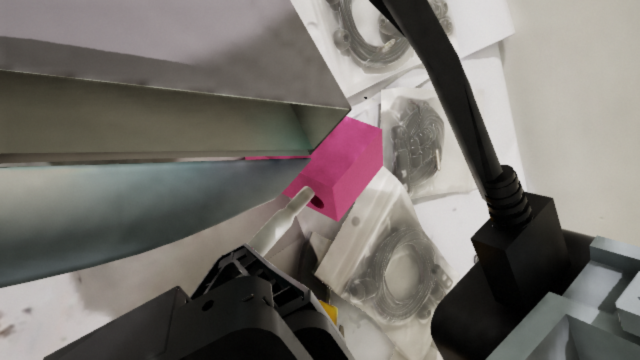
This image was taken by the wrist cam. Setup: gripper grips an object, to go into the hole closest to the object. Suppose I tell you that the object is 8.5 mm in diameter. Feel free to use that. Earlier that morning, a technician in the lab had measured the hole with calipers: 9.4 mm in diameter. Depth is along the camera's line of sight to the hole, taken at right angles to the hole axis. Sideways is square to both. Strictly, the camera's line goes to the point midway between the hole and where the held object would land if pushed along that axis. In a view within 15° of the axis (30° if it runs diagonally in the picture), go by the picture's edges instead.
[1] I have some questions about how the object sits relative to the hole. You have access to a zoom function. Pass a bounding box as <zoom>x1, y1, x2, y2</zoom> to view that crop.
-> <zoom>230, 130, 340, 240</zoom>
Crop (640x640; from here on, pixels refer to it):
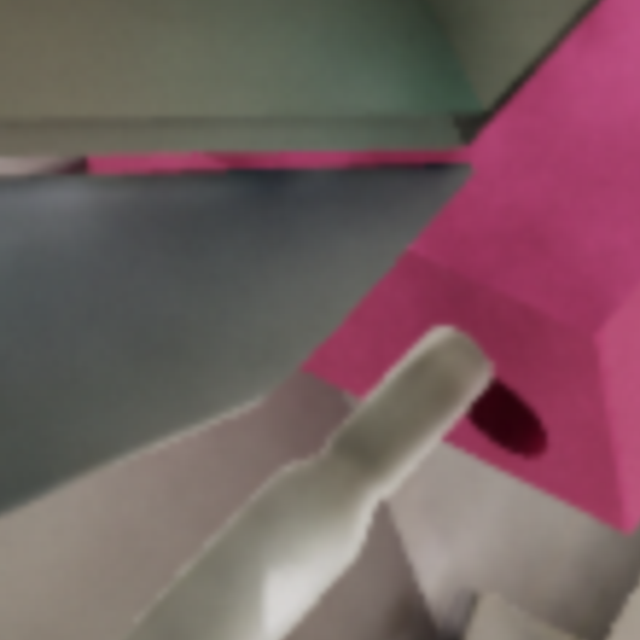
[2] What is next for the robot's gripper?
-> Move the object 5.4 mm right and 9.1 mm to the far side. Then slide it straight in.
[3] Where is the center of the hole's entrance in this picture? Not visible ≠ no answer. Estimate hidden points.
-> (500, 415)
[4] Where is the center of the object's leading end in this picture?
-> (463, 353)
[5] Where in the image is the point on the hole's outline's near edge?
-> (518, 395)
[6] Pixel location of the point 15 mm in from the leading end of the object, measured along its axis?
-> (343, 484)
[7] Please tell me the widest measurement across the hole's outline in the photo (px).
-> 116
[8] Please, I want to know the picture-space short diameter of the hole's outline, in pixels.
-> 52
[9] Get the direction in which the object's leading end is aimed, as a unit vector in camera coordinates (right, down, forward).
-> [0.58, -0.64, 0.50]
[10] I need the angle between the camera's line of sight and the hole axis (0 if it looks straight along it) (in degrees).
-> 64
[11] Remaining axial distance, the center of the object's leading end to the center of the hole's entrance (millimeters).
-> 2.6 mm
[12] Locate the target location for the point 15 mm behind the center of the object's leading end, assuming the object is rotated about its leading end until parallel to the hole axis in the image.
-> (344, 487)
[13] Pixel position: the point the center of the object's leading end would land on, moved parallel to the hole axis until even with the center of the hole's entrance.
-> (483, 330)
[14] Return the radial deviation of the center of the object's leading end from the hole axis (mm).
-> 10.6
